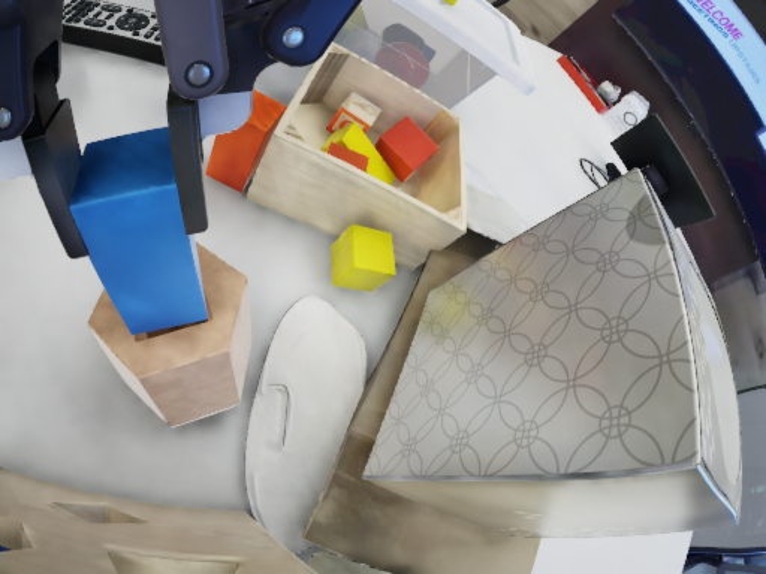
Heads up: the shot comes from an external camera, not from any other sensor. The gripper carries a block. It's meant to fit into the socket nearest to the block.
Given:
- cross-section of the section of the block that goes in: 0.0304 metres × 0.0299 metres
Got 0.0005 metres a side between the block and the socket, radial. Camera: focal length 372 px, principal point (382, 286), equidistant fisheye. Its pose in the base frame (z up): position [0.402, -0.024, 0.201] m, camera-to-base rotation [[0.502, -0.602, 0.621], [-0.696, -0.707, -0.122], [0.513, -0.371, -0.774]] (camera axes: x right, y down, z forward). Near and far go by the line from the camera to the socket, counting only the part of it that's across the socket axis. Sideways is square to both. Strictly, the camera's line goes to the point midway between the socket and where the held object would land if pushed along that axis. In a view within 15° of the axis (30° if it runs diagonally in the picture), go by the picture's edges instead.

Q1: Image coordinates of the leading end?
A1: (166, 294)
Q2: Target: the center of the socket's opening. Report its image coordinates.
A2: (166, 298)
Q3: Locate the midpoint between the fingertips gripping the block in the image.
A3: (138, 222)
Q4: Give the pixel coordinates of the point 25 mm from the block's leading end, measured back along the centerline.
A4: (150, 249)
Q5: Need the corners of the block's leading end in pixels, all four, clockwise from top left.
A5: (130, 271), (199, 257), (208, 320), (131, 336)
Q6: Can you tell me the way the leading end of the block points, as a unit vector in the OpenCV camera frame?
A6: [-0.23, 0.60, 0.77]
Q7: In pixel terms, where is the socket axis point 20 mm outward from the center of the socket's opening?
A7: (155, 261)
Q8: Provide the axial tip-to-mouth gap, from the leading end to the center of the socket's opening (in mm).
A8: 3
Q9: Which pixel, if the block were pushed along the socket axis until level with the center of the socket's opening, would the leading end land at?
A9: (167, 298)
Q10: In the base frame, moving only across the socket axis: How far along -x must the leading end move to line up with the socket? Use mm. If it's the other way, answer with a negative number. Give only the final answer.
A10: 0
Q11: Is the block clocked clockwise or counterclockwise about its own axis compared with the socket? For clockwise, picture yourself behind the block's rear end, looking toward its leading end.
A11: Clockwise
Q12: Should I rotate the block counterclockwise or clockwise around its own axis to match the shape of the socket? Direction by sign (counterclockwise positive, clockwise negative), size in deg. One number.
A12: 7
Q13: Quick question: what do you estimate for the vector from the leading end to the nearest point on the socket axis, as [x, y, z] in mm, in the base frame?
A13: [-0.3, 0.4, -0.1]
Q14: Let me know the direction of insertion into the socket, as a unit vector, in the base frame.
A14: [-0.06, -0.38, -0.92]
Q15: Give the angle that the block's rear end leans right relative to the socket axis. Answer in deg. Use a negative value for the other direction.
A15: -2
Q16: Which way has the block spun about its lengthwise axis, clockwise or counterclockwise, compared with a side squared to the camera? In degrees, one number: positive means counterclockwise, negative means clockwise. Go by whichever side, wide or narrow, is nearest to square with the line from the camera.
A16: -13
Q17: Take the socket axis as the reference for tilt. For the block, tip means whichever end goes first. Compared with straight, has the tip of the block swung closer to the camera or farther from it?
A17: farther
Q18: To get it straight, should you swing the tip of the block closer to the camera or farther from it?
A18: closer
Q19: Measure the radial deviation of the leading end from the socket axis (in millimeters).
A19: 1
